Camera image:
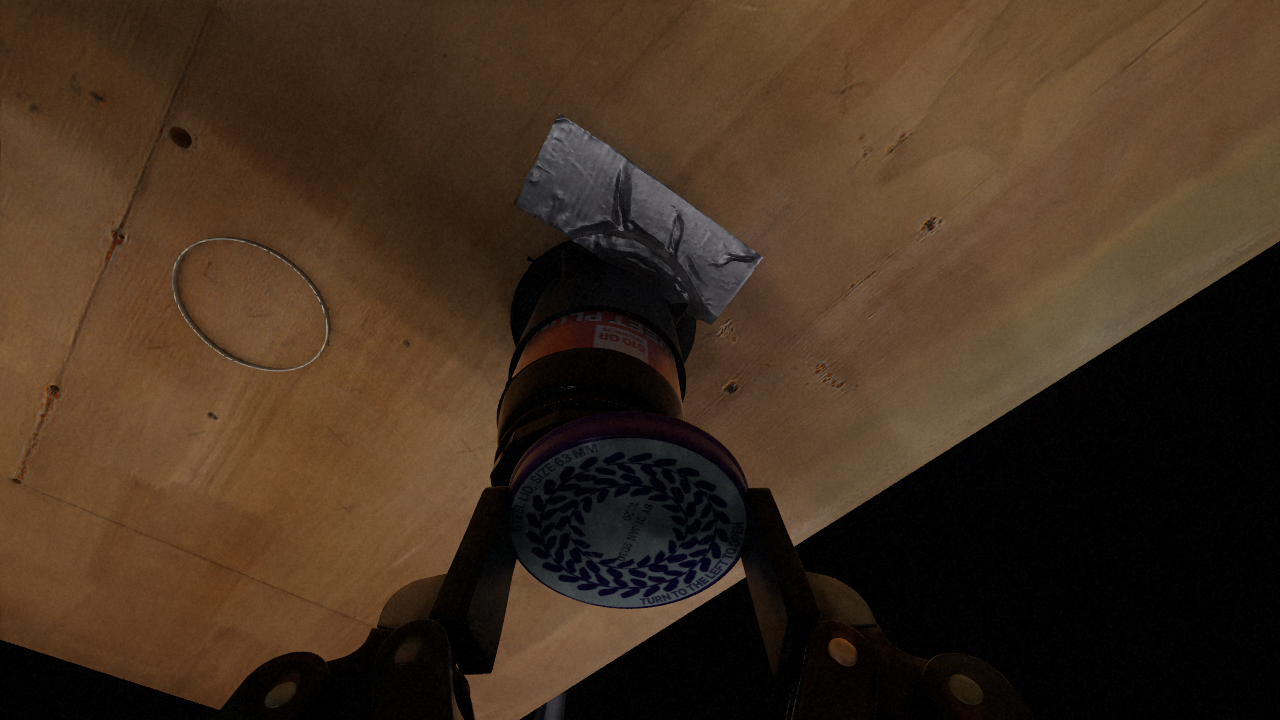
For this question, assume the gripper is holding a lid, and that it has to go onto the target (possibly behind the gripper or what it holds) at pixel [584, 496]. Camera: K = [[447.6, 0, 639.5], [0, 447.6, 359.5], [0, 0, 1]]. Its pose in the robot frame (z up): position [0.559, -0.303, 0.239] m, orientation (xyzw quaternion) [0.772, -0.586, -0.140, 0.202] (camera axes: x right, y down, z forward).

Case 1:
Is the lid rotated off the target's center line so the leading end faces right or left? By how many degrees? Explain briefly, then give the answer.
Leading end at (628, 509)
10 mm back along its center line: (628, 538)
If it were straight, that would be at (628, 538)
The difference has a component of 0.6 px left
At about 3.82 px/mm, that's 0.6 / 3.82 = 0.2 mm
Its back end leans asin(0.2 / 10) = 1° that way, so its leading end points right
So: 1 degree right
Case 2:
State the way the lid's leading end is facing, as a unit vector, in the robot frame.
[-0.01, -0.02, -1.00]
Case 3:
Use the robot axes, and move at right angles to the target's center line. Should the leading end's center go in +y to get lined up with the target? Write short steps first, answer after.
Move right ≈ -13.3 mm, along [0.19, -0.98, 0.00]
Move away from the camera ≈ 10.0 mm, along [-0.98, -0.19, 0.00]
y: -13.3 × -0.98 + 10.0 × -0.19 = 11.1 mm
So: Yes
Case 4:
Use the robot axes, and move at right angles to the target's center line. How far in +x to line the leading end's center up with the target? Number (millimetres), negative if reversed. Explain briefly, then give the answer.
Move right ≈ -13.3 mm, along [0.19, -0.98, 0.00]
Move away from the camera ≈ 10.0 mm, along [-0.98, -0.19, 0.00]
x: -13.3 × 0.19 + 10.0 × -0.98 = -12.3 mm
So: -12.3
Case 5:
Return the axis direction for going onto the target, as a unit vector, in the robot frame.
[0.00, 0.00, -1.00]
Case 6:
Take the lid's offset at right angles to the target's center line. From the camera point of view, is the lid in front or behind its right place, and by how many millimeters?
In front, 10.0 mm
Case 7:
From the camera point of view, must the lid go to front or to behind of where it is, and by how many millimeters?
To behind, 10.0 mm
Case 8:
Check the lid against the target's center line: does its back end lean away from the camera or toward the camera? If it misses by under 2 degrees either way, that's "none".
none
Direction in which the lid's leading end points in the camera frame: [-0.01, -0.46, 0.89]
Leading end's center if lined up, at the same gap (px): (580, 532)
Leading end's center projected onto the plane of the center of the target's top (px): (629, 474)
